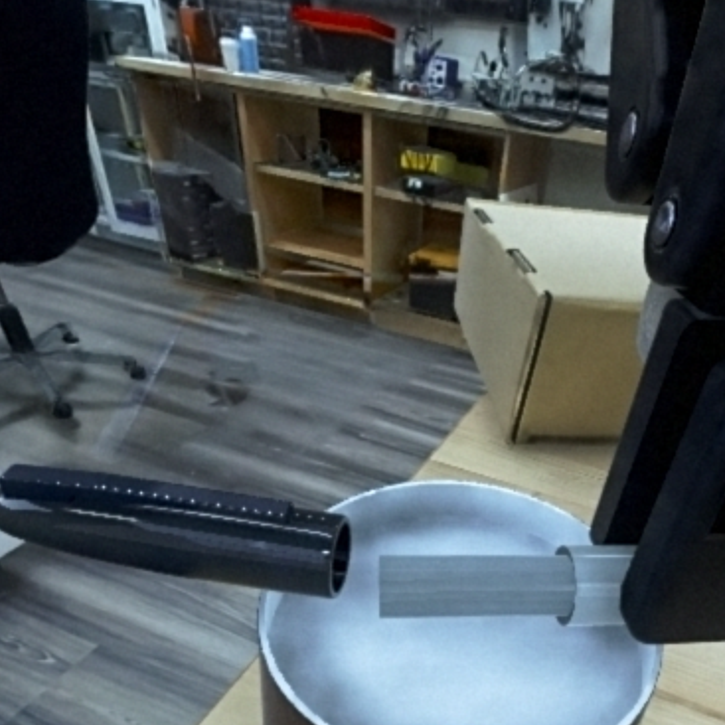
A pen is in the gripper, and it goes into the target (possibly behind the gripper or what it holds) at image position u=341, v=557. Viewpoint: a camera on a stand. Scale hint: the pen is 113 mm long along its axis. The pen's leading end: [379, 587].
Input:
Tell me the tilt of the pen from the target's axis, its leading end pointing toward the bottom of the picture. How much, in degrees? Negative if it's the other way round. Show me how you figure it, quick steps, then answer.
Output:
Leading end at [379, 587]
30 mm back along its center line: [584, 585]
If it were straight, that would be at [590, 618]
The difference has a component of 32.3 px toward the top of the picture
At about 6.94 px/mm, that's 32.3 / 6.94 = 4.7 mm
Its tail end leans asin(4.7 / 30) = 9° that way, so its leading end points toward the bottom of the picture
Final answer: 9
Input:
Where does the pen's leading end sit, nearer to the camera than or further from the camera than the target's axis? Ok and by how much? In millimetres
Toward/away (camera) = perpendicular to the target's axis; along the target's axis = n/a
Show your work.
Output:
Leading end at [379, 587], target at [341, 557]
Gap along the axis ≈ 6.3 mm
Pushed straight in, it lands at [335, 580]
Its miss has a component of 2.5 px nearer to the camera
Scale that way ≈ 1.6 px/mm
Offset = 2.5 / 1.6 = 1.6 mm
Final answer: Nearer, 1.6 mm
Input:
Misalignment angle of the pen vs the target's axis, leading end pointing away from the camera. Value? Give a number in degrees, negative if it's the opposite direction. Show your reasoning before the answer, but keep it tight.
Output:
If it were straight, the pen would be seen about 82° from end-on
It's seen about 89° from end-on
Its tail end leans 89 - 82 = 7° further from the camera, so its leading end points nearer to the camera
Final answer: -7
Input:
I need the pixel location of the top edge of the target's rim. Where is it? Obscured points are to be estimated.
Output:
[346, 522]
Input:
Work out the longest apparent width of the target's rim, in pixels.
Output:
72 px
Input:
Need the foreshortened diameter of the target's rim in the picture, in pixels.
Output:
16 px
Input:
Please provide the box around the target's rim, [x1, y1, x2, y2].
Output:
[331, 522, 350, 592]
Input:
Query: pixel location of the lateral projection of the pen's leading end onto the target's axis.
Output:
[384, 564]
